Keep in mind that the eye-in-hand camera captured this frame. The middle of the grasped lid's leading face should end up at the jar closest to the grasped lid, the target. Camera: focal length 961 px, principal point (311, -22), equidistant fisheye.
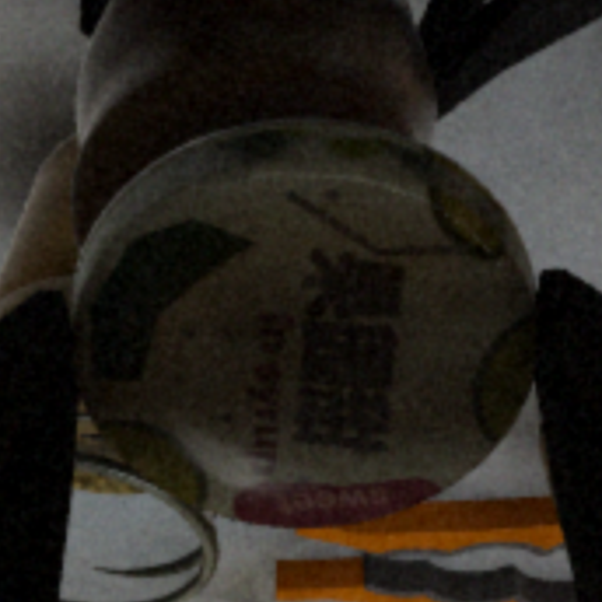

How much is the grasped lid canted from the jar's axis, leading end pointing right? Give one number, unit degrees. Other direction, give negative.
1
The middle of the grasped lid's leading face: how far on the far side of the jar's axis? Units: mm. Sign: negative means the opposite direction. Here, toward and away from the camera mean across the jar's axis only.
0.3
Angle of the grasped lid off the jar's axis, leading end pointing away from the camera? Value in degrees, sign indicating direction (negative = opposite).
7
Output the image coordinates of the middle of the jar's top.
(249, 239)
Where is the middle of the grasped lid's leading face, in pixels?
(304, 327)
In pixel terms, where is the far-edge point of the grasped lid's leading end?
(300, 491)
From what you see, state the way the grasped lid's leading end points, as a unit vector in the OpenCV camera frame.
[-0.02, -0.24, 0.97]
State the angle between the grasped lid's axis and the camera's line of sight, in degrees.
35
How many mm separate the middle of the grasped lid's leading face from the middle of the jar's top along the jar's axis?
18.6 mm
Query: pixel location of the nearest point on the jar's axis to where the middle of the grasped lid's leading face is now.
(245, 325)
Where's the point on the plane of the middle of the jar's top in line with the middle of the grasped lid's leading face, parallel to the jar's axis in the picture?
(301, 241)
